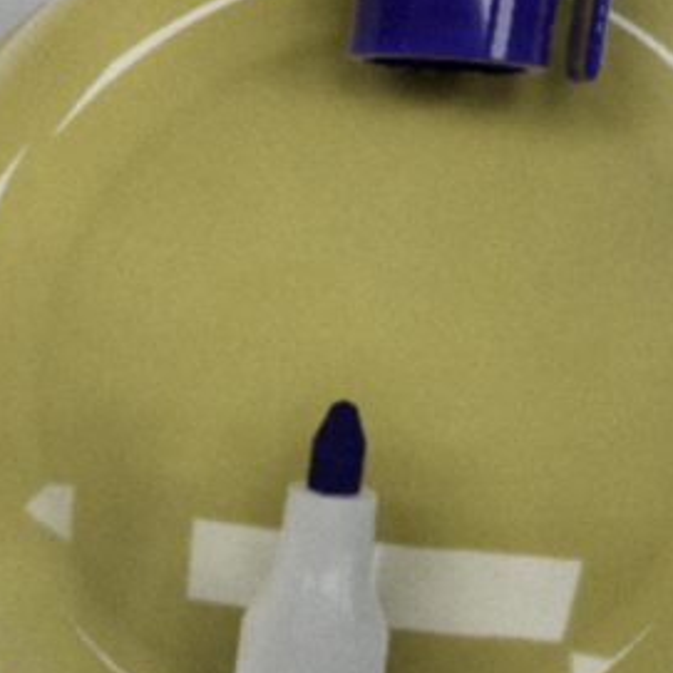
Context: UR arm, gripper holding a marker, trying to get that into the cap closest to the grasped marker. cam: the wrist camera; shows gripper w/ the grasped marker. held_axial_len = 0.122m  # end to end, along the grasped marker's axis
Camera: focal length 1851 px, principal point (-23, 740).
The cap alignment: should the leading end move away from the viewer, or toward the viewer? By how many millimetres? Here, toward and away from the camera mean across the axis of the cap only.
Can't tell exactly from this view: probably between 3.0 mm away and 14.0 mm away. I'd look again from closer, or from another side.

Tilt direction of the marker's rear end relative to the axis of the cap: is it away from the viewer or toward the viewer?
Away

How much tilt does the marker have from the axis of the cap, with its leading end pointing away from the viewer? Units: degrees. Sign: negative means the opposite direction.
-3.0
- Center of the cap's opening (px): (445, 65)
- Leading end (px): (345, 399)
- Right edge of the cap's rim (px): (530, 70)
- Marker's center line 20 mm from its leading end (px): (314, 633)
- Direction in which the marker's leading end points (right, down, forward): [0.07, -0.94, -0.34]
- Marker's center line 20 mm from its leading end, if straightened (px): (313, 636)
